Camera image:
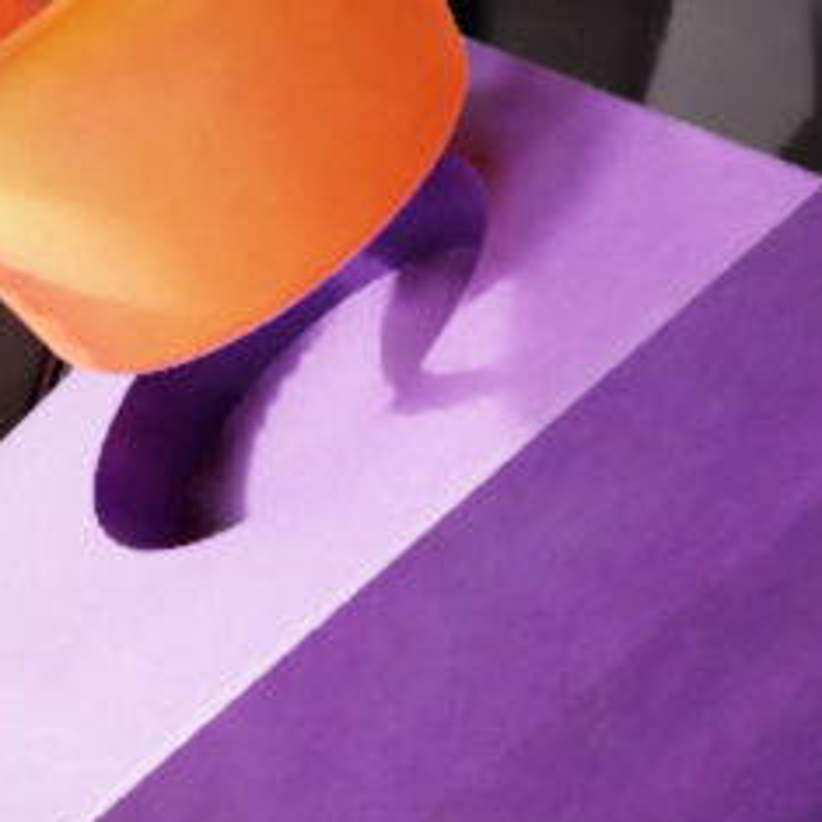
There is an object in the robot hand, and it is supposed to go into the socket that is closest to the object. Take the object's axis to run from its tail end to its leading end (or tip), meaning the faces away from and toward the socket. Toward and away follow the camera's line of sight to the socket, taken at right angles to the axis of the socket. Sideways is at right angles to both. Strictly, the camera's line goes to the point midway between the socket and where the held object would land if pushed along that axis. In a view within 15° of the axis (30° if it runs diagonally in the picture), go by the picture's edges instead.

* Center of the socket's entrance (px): (271, 344)
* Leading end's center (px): (254, 206)
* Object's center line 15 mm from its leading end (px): (177, 92)
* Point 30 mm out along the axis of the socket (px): (85, 146)
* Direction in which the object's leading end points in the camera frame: [0.52, 0.56, 0.64]
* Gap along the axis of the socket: 11 mm
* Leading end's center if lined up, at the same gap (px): (210, 279)
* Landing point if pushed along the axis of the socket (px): (312, 272)

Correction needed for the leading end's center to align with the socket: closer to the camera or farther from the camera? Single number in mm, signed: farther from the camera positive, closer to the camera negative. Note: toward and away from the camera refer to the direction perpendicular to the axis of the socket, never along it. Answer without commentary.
-7

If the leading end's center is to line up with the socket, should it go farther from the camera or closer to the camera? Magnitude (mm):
7 mm closer

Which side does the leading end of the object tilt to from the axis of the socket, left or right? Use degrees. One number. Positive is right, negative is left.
-6

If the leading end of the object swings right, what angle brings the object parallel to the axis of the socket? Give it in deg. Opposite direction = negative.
6

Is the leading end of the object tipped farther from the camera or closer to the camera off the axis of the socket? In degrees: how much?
3° farther

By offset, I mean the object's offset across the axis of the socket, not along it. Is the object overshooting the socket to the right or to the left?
right

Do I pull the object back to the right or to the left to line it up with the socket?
left
